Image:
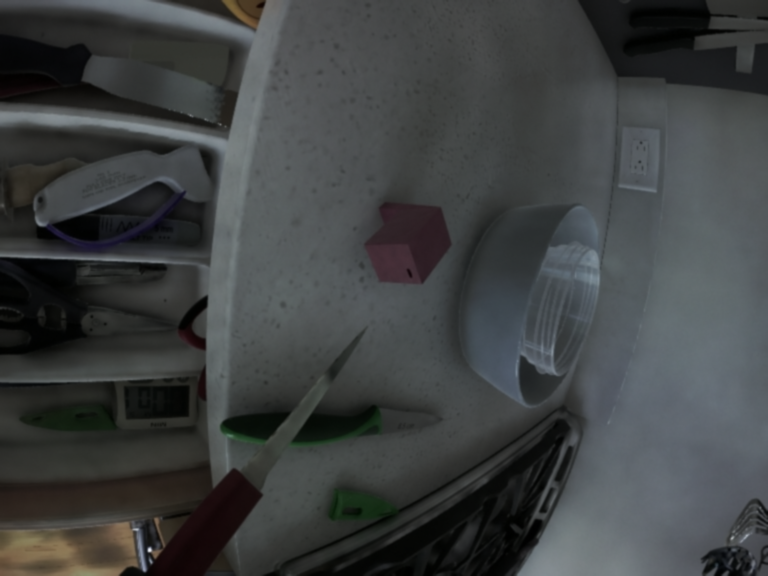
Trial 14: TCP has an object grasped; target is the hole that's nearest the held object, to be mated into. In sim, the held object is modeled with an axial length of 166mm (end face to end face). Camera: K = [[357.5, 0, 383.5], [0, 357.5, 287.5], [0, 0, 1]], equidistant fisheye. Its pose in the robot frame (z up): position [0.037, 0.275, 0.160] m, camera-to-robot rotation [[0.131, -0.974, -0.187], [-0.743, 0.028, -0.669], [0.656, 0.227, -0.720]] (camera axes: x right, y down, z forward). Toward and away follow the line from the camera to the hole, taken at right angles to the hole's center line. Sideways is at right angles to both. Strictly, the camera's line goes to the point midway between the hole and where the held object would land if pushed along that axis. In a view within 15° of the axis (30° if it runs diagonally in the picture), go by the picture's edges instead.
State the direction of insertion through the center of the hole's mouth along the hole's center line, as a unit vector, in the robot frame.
[0.54, -0.81, -0.24]

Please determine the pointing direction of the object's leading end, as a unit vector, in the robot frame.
[0.52, -0.80, -0.30]

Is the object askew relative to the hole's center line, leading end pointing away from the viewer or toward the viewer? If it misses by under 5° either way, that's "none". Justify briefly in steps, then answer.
If it were straight, the object would be seen about 59° from end-on
It's seen about 56° from end-on
Its tail end leans 59 - 56 = 3° toward the viewer, so its leading end points away from the viewer
So: none

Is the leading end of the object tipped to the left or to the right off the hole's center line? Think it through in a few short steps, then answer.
Leading end at (368, 325)
50 mm back along its center line: (297, 418)
If it were straight, that would be at (292, 417)
The difference has a component of 4.7 px to the right
At about 2.85 px/mm, that's 4.7 / 2.85 = 1.6 mm
Its tail end leans asin(1.6 / 50) = 2° that way, so its leading end points to the left
So: left

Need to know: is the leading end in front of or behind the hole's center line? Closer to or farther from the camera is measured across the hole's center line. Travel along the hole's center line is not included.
behind

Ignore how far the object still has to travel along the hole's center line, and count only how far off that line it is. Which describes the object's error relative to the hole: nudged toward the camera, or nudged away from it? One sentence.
It's nudged away from the camera.
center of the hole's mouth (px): (409, 273)
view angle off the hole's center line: 48°
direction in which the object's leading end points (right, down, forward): [0.47, -0.60, 0.65]
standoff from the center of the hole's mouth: 33.3 mm
